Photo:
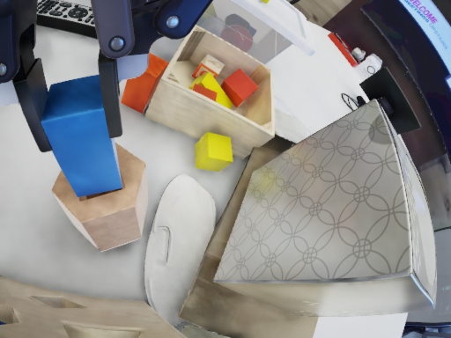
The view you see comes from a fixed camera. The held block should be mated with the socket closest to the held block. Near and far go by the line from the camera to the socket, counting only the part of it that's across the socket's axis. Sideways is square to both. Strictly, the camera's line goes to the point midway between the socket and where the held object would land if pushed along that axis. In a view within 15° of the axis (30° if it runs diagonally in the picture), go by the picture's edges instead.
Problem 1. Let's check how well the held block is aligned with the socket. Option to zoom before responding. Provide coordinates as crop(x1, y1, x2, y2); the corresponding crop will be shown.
crop(0, 10, 210, 220)
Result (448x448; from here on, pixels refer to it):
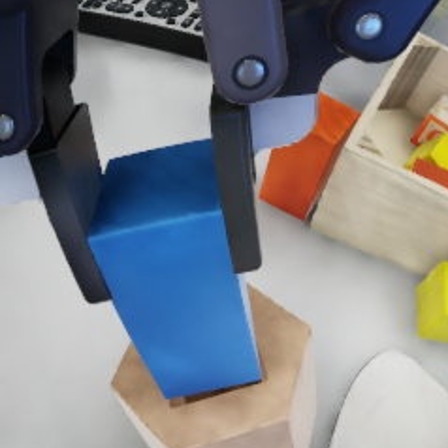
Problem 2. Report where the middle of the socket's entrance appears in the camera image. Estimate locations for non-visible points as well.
(209, 354)
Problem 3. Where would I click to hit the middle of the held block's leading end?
(209, 348)
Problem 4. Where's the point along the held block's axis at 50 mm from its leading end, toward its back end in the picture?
(166, 215)
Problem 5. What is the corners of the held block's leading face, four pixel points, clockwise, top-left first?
(163, 319), (250, 302), (262, 381), (165, 401)
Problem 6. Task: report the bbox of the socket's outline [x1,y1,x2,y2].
[157, 306, 269, 410]
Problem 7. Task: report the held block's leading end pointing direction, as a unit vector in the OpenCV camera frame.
[-0.23, 0.60, 0.77]
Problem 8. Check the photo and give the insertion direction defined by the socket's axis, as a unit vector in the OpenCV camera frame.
[-0.24, 0.64, 0.73]
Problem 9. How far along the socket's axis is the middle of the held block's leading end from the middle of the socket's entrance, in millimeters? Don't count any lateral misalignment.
3 mm
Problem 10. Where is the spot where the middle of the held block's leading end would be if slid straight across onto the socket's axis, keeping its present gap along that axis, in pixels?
(207, 348)
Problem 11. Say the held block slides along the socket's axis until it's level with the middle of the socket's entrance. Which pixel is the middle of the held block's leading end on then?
(210, 354)
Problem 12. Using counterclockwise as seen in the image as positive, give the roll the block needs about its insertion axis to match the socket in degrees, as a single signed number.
6.8
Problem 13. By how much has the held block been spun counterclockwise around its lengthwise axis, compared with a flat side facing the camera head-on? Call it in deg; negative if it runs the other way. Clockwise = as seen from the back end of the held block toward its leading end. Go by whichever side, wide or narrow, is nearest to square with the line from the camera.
-13.5
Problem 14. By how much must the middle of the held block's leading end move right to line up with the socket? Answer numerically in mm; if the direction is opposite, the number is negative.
0
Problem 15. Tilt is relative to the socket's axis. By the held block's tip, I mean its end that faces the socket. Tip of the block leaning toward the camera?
No
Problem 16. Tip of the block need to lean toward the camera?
Yes
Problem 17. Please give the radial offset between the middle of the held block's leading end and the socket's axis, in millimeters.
1 mm
